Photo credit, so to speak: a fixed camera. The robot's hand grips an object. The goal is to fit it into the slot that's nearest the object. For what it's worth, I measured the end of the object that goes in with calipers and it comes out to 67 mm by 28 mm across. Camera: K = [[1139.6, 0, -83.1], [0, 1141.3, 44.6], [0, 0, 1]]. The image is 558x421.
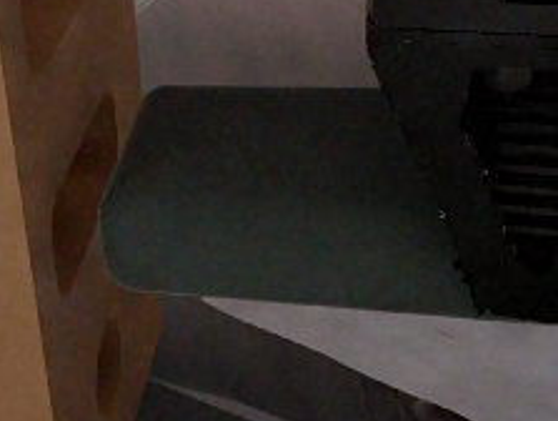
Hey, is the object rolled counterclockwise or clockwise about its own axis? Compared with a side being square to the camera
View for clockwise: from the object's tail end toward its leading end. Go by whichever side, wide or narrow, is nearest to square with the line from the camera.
Counterclockwise
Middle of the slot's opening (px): (88, 186)

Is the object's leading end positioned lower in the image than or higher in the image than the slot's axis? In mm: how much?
Higher, 2.3 mm

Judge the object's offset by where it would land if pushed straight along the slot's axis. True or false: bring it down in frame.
True

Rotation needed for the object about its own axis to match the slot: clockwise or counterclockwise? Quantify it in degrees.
Counterclockwise, 1°

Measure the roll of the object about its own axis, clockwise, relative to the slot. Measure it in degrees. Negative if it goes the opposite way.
1

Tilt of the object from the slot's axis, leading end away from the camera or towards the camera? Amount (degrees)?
0°

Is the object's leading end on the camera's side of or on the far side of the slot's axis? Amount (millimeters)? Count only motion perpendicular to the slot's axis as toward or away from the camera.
Hard to tell from this view: probably between 14.0 mm to the camera's side and 2.0 mm to the camera's side. I'd look again from closer, or from another side.
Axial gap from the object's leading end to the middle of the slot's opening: 9.9 mm
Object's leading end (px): (121, 179)
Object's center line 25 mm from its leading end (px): (219, 184)
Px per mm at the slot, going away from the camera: 0.9
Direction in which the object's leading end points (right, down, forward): [-0.92, 0.00, 0.40]

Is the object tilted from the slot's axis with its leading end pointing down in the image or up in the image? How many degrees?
Down, 1°
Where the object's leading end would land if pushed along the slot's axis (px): (83, 177)
